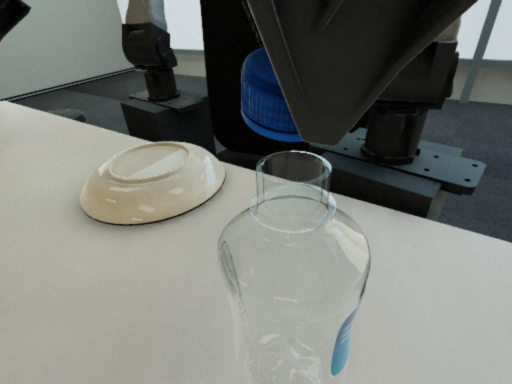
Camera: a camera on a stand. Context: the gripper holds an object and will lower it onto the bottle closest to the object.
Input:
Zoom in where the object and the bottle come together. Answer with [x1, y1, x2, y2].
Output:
[220, 60, 390, 230]
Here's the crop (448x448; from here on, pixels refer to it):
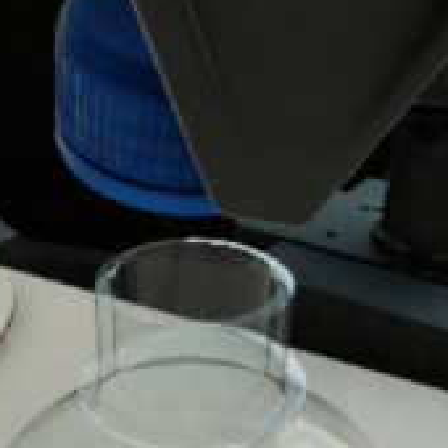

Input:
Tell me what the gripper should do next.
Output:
Tilt the object's back end 5.6° left and 16.0° away from the camera, pivoting on its bottom. Move the object 2 mm right and 5 mm towards the camera. Then slide it straight on.

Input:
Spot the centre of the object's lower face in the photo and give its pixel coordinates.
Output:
(181, 135)

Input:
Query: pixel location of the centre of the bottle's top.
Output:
(192, 279)

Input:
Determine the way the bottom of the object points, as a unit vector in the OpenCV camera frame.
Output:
[-0.02, 0.65, 0.76]

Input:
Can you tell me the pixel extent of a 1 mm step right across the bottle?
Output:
7.5

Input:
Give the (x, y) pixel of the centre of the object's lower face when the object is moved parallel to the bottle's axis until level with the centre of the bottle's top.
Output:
(180, 261)
